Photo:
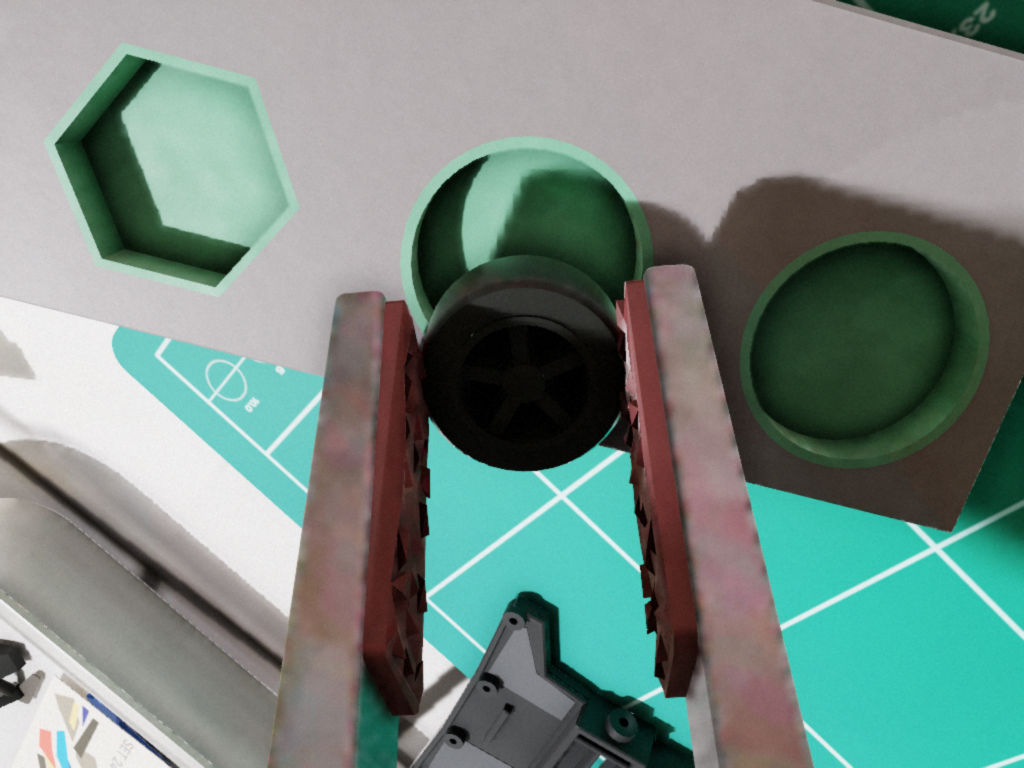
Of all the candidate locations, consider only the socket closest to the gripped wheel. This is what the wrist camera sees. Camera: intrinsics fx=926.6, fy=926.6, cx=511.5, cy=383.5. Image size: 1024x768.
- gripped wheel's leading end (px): (524, 346)
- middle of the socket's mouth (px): (526, 267)
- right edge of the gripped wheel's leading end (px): (623, 347)
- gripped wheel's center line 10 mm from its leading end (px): (524, 380)
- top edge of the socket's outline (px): (527, 147)
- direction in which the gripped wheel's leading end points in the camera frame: [0.02, -0.42, 0.91]

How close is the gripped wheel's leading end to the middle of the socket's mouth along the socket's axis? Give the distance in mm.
Can't tell exactly from nearly end-on: roughly 0 to 7 mm. A side view would help.
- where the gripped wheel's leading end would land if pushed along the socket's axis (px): (525, 340)
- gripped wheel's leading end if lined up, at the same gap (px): (526, 271)
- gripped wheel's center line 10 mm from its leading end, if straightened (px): (524, 370)

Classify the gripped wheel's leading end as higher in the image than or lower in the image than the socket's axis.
lower

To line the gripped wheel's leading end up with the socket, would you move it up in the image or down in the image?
up

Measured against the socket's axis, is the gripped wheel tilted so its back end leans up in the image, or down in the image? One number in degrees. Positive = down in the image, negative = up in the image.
+7

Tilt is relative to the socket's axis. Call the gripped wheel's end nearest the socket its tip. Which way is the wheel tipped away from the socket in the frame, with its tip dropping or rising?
rising
